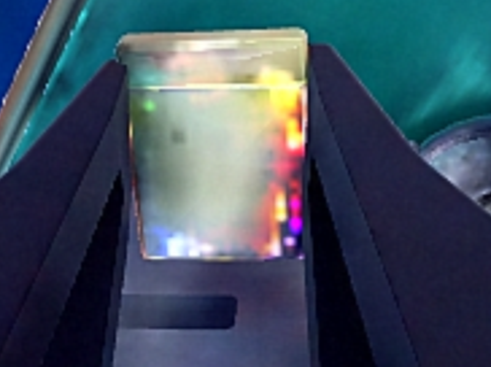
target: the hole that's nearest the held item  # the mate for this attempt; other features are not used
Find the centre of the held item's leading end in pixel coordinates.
x=227, y=253
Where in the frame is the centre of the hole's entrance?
x=145, y=311
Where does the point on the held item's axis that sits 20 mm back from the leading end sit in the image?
x=218, y=129
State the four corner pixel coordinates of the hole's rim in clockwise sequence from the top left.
x=63, y=291, x=238, y=295, x=234, y=329, x=51, y=324
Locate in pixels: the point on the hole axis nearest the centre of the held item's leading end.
x=136, y=252
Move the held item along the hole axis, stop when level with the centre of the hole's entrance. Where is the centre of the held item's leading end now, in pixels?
x=232, y=312
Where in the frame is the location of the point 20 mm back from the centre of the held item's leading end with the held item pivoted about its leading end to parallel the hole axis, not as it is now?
x=217, y=134
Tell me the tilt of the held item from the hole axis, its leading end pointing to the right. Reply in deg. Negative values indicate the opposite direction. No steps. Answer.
-1
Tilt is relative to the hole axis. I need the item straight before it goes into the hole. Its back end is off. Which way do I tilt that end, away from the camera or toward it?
Toward the camera.
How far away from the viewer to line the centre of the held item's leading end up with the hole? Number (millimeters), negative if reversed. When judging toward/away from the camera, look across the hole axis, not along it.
2.6
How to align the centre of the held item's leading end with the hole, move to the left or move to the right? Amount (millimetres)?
12.8 mm left
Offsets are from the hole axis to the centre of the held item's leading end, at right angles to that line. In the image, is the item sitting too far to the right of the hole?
Yes
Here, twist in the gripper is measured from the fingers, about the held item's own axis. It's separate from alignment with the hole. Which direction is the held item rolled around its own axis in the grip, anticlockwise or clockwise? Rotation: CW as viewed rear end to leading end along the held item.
clockwise
